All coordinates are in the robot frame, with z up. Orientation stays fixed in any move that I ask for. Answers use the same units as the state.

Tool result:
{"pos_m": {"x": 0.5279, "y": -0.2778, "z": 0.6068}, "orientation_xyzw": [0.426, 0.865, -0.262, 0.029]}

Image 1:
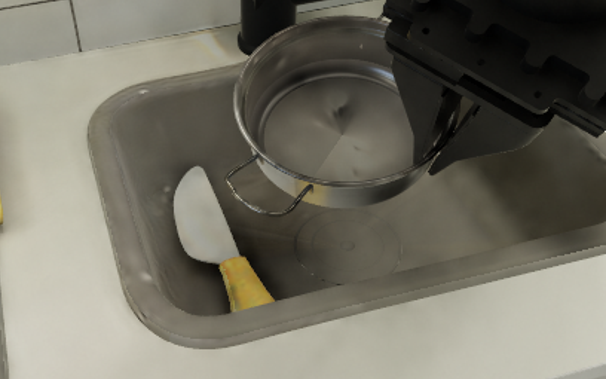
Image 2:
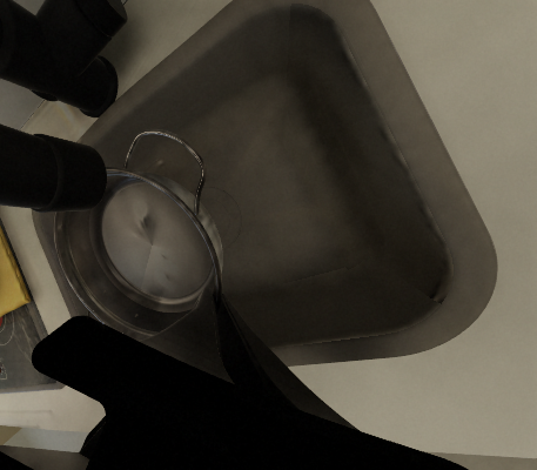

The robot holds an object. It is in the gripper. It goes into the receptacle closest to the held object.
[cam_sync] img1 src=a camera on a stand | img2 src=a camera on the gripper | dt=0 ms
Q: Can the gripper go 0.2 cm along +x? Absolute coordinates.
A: {"x": 0.5299, "y": -0.2778, "z": 0.6068}
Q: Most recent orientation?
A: [0.426, 0.865, -0.262, 0.029]
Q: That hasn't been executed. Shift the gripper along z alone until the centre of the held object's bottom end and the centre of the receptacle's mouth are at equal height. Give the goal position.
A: {"x": 0.5279, "y": -0.2778, "z": 0.5978}
